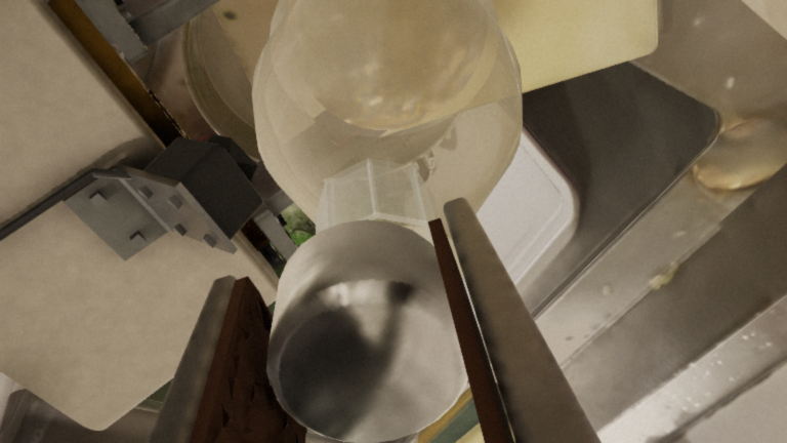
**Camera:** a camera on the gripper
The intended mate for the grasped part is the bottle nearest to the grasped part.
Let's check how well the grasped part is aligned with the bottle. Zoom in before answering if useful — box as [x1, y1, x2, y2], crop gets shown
[160, 53, 550, 443]
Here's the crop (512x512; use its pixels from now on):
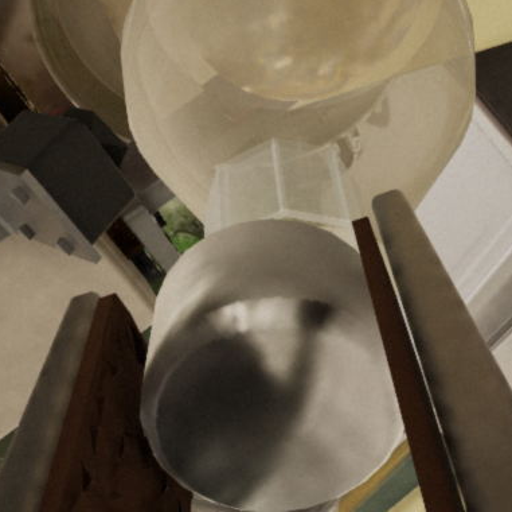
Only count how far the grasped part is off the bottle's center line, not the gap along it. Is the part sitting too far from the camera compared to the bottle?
No
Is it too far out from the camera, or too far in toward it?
Too far in toward the camera, 2.8 mm.
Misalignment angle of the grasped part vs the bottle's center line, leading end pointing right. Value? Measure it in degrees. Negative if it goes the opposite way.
1
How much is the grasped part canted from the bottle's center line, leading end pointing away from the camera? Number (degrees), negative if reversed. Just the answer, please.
15
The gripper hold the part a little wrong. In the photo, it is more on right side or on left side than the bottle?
Left side
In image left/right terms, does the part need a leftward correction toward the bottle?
No
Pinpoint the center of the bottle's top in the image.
(291, 274)
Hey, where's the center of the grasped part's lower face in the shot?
(270, 322)
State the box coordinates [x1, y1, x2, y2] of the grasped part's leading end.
[154, 218, 384, 413]
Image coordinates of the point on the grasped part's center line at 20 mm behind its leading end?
(276, 424)
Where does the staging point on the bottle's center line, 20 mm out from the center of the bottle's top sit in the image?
(305, 389)
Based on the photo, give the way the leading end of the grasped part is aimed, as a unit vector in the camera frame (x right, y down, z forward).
[-0.07, -0.45, 0.89]
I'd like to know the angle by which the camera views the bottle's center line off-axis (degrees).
45°
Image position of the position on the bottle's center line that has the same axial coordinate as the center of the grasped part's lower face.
(298, 333)
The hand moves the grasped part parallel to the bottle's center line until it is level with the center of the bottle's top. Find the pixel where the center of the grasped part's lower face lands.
(265, 263)
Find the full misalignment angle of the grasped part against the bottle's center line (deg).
15°
